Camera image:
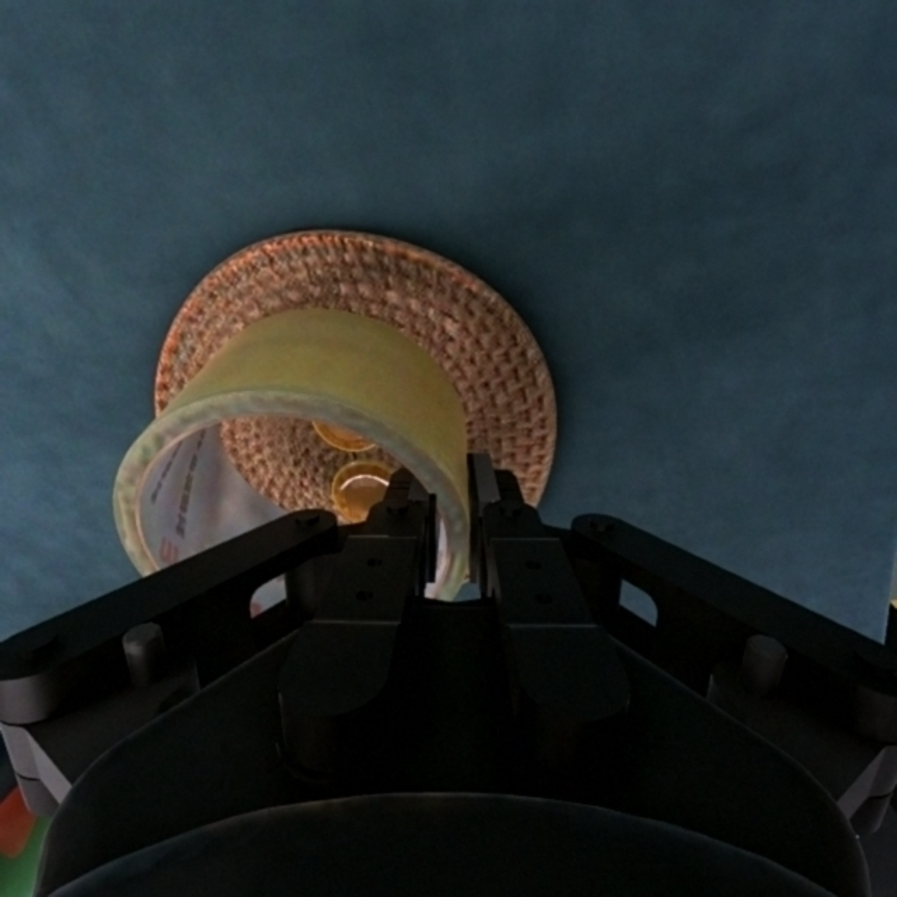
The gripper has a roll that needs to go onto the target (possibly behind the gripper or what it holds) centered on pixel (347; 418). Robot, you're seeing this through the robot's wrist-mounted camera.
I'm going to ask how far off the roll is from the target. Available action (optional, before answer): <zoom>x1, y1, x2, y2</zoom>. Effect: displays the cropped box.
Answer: <zoom>140, 260, 580, 700</zoom>
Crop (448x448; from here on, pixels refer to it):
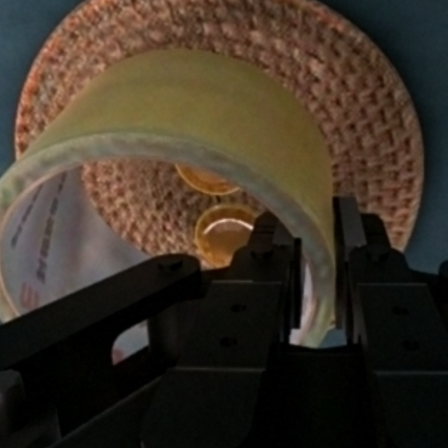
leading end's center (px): (198, 180)
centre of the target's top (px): (211, 160)
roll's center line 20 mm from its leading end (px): (185, 216)
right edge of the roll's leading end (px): (332, 179)
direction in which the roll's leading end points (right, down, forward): [0.01, -0.55, 0.83]
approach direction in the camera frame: [0.08, -0.43, 0.90]
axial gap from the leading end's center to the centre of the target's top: 17.1 mm
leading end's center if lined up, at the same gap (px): (198, 180)
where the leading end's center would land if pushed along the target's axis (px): (210, 160)
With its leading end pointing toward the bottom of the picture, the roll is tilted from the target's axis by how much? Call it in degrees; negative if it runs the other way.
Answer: -8
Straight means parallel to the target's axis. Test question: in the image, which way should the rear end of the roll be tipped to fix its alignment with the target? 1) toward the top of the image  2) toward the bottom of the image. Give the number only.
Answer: 1
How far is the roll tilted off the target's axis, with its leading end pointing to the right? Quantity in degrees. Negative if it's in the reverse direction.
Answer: -4
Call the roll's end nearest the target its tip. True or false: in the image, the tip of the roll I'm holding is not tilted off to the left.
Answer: False
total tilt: 9 deg
